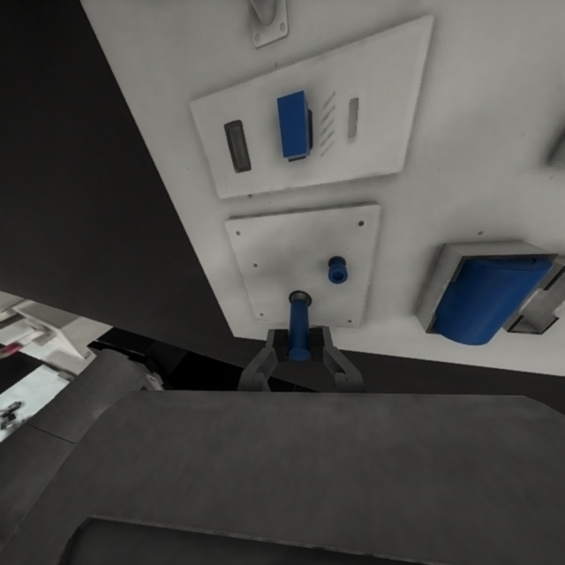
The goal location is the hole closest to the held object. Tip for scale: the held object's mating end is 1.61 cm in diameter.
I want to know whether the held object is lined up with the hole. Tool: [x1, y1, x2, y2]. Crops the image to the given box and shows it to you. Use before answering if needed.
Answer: [240, 280, 340, 380]
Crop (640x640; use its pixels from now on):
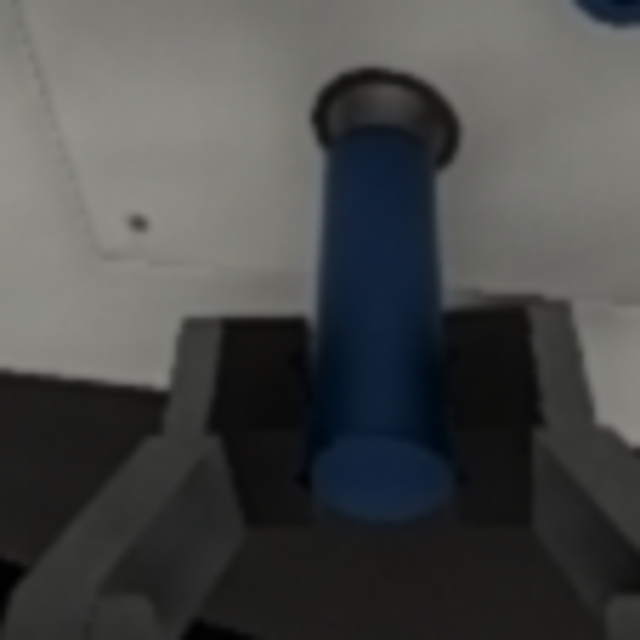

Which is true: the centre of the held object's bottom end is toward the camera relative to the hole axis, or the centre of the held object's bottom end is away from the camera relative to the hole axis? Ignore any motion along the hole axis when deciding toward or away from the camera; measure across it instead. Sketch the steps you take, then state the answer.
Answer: Leading end at [378, 164], hole at [385, 129]
Gap along the axis ≈ 4.3 mm
Pushed straight in, it lands at [383, 145]
Its miss has a component of 16.1 px away from the camera
Scale that way ≈ 5.08 px/mm
Offset = 16.1 / 5.08 = 3.2 mm
Answer: Away

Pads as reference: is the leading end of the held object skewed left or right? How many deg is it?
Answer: 0 degrees

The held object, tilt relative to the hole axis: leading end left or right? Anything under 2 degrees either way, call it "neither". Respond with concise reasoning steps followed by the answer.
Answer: Leading end at [378, 164]
30 mm back along its center line: [379, 328]
If it were straight, that would be at [340, 326]
The difference has a component of 38.0 px right
At about 8.25 px/mm, that's 38.0 / 8.25 = 4.6 mm
Its tail end leans asin(4.6 / 30) = 9° that way, so its leading end points left
Answer: Left

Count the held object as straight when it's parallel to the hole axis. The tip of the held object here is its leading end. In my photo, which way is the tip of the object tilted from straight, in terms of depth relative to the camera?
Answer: Away from the camera

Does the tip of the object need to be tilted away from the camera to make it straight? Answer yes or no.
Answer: no

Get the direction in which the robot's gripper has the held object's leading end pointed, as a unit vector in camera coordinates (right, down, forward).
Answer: [0.08, -0.55, 0.83]

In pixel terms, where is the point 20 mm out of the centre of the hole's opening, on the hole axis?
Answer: [362, 225]

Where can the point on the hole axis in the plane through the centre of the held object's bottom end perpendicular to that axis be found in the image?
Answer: [381, 148]

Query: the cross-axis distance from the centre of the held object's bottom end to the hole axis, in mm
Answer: 3.2 mm
